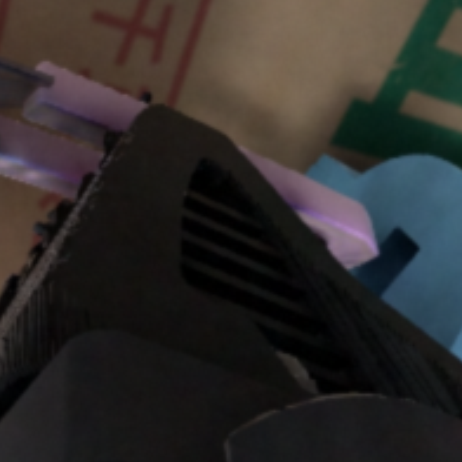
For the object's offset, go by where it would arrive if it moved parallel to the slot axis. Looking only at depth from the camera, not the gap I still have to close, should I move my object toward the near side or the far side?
Toward the near side.
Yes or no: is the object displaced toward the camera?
No
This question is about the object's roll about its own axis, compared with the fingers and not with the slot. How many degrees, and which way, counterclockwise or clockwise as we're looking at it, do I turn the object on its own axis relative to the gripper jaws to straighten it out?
20 degrees counterclockwise
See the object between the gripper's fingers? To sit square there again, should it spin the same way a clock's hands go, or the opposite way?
It should spin the opposite way to a clock's hands, by 20°.
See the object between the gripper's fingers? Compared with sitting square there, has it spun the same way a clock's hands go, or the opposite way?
It has spun the same way as a clock's hands, by 20°.
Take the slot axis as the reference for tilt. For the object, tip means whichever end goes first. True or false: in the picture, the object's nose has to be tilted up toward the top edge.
False
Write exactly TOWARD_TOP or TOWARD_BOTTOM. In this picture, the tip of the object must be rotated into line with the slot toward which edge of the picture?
TOWARD_BOTTOM
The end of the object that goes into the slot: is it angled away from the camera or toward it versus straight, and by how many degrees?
Away from the camera, 5°
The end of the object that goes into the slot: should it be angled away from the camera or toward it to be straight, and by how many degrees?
Toward the camera, 5°
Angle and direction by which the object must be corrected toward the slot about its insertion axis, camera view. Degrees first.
29° counterclockwise
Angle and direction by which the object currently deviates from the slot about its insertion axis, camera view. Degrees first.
29° clockwise
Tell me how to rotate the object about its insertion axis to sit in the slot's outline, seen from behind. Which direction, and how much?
Counterclockwise, 29 degrees
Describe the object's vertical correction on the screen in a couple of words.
Move it down
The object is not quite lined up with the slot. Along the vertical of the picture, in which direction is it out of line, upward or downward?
Upward
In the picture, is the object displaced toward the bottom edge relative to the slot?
No
